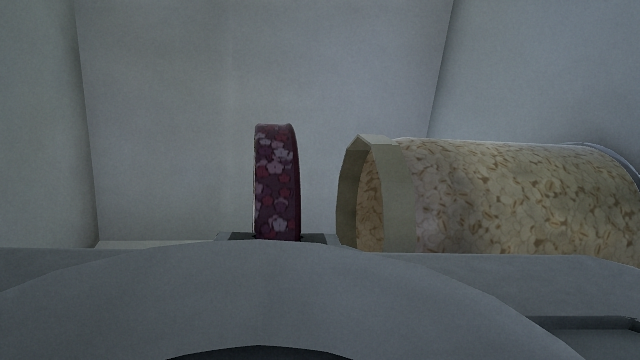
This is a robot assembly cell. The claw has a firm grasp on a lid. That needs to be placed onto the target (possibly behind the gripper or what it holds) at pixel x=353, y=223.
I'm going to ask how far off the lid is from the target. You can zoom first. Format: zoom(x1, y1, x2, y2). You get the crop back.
zoom(190, 50, 500, 360)
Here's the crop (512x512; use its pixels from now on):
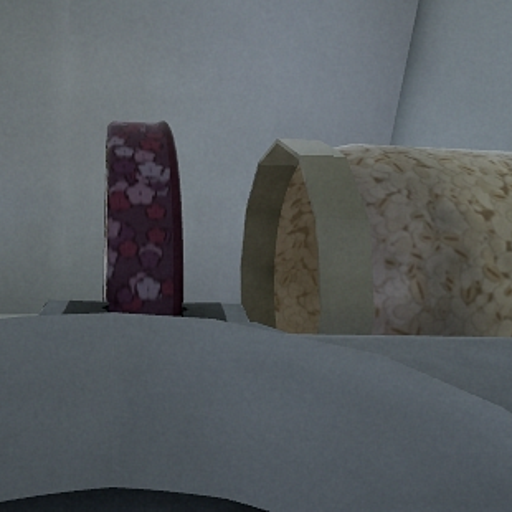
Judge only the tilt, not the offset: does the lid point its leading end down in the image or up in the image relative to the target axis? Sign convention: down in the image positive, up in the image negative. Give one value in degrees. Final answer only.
-0.8
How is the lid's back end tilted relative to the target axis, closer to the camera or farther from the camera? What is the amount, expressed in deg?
Farther, 0.7 degrees
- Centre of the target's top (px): (270, 286)
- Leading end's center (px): (163, 286)
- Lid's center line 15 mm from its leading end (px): (115, 286)
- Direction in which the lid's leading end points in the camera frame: [0.98, 0.02, 0.18]
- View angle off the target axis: 74.2 degrees
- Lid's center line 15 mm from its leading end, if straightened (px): (115, 285)
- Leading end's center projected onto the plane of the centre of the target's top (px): (270, 287)
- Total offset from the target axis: 0.6 mm
